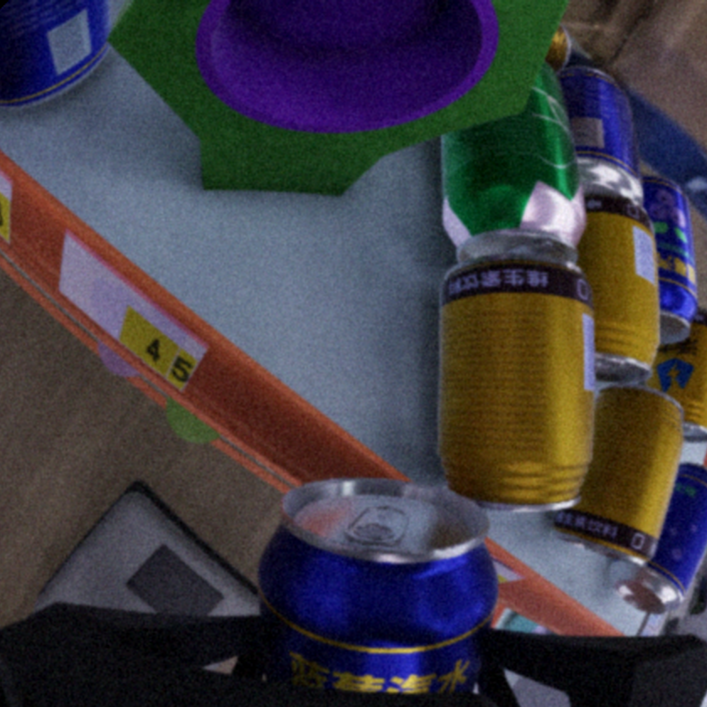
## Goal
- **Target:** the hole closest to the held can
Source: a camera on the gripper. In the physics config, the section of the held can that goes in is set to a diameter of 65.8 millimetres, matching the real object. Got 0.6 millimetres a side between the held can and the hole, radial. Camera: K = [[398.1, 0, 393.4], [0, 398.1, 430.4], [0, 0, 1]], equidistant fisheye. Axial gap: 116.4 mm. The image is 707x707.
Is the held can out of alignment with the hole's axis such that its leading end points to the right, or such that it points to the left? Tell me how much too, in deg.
right, 10°
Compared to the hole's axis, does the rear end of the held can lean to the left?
yes
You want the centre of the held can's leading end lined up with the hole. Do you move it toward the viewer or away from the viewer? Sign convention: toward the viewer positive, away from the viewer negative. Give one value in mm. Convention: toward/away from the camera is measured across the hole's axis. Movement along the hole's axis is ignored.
22
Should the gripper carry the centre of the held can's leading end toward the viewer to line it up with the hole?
yes
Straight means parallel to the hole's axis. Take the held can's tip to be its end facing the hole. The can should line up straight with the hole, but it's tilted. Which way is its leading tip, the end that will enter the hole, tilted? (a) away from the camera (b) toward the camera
b
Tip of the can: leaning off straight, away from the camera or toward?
Toward
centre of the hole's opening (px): (347, 53)
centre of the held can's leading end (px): (385, 505)
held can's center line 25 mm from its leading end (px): (377, 587)
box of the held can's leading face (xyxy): [279, 476, 489, 551]
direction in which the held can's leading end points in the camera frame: [0.09, -0.99, -0.14]
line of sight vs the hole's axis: 42°
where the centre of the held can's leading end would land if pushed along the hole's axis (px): (354, 104)
